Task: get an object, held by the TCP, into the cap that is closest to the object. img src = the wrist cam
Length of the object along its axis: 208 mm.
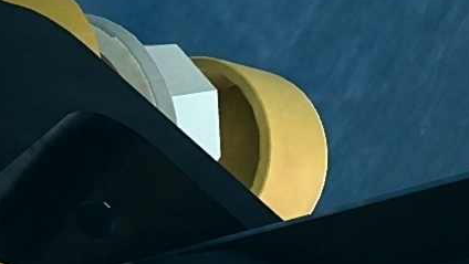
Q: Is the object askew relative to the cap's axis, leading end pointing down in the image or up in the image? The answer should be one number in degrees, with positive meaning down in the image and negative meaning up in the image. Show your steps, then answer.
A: Leading end at [154, 121]
10 mm back along its center line: [112, 128]
If it were straight, that would be at [111, 113]
The difference has a component of 14.5 px down in the image
At about 7.05 px/mm, that's 14.5 / 7.05 = 2.1 mm
Its rear end leans asin(2.1 / 10) = 12° that way, so its leading end points up in the image
So: -12
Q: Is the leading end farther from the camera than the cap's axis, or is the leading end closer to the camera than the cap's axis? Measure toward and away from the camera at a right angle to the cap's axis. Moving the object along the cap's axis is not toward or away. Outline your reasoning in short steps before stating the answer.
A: Leading end at [154, 121], cap at [190, 148]
Gap along the axis ≈ 13.1 mm
Pushed straight in, it lands at [205, 130]
Its miss has a component of 11.9 px closer to the camera
Scale that way ≈ 5.08 px/mm
Offset = 11.9 / 5.08 = 2.3 mm
So: closer
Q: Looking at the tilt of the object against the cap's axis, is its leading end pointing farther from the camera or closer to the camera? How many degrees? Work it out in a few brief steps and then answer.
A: Leading end at [154, 121]
10 mm back along its center line: [112, 128]
If it were straight, that would be at [111, 113]
The difference has a component of 2.9 px closer to the camera
At about 5.27 px/mm, that's 2.9 / 5.27 = 0.6 mm
Its rear end leans asin(0.6 / 10) = 3° that way, so its leading end points farther from the camera
So: 3° farther
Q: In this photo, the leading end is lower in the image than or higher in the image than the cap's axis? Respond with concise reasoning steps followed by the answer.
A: Leading end at [154, 121], cap at [190, 148]
Gap along the axis ≈ 13.1 mm
Pushed straight in, it lands at [205, 130]
Its miss has a component of 20.5 px up in the image
Scale that way ≈ 6.33 px/mm
Offset = 20.5 / 6.33 = 3.2 mm
So: higher
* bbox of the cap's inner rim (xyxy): [127, 68, 259, 232]
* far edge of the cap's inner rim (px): [128, 138]
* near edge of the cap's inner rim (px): [259, 160]
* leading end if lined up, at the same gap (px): [139, 140]
